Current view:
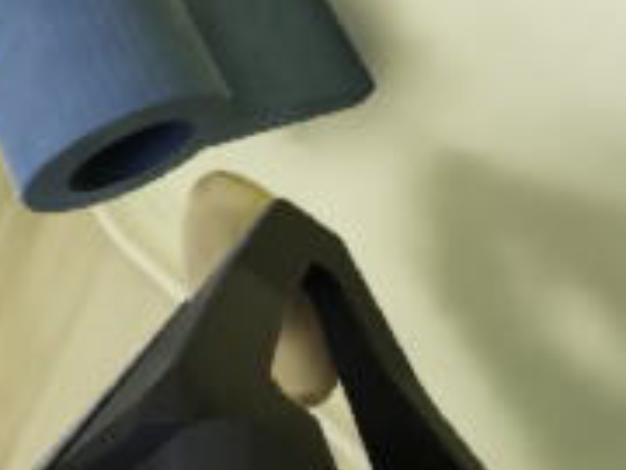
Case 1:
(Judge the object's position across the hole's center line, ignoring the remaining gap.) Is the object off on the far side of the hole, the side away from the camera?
No
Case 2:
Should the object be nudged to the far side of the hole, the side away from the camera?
Yes
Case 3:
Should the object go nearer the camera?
No
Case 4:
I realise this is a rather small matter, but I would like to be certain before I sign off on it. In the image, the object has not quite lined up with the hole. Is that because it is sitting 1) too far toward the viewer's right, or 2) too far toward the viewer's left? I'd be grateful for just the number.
1
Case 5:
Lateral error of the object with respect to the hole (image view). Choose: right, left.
Right
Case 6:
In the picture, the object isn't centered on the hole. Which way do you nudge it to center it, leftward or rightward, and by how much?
Leftward, 10.4 mm
